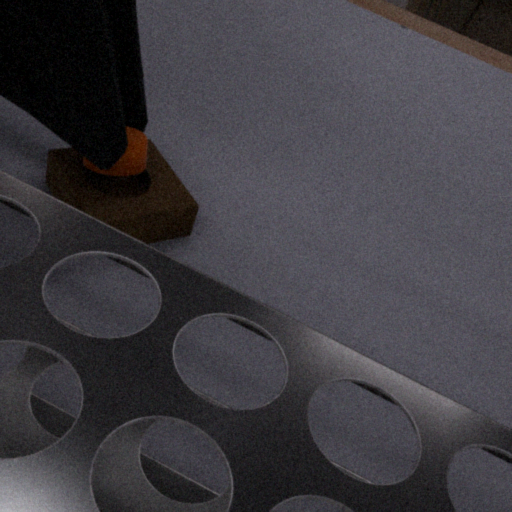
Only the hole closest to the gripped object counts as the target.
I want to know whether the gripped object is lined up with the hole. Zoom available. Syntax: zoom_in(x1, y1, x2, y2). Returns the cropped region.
zoom_in(50, 80, 190, 220)
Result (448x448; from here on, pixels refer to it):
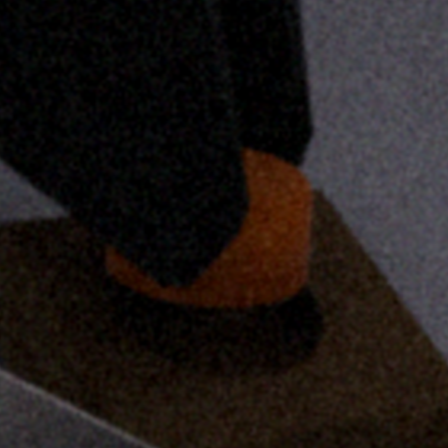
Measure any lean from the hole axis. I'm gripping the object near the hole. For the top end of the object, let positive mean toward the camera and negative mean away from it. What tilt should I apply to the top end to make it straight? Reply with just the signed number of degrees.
15
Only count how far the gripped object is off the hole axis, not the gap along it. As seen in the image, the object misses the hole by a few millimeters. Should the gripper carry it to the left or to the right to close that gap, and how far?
To the right, 1.8 mm
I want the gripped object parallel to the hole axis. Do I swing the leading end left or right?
Left
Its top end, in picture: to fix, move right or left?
right
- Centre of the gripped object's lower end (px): (207, 270)
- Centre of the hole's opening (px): (217, 307)
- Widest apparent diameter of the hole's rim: 218 px
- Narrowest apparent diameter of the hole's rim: 129 px
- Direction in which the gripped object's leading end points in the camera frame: [-0.15, 0.88, 0.46]
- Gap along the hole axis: 4.5 mm
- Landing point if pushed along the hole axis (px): (201, 302)
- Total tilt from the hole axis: 17°
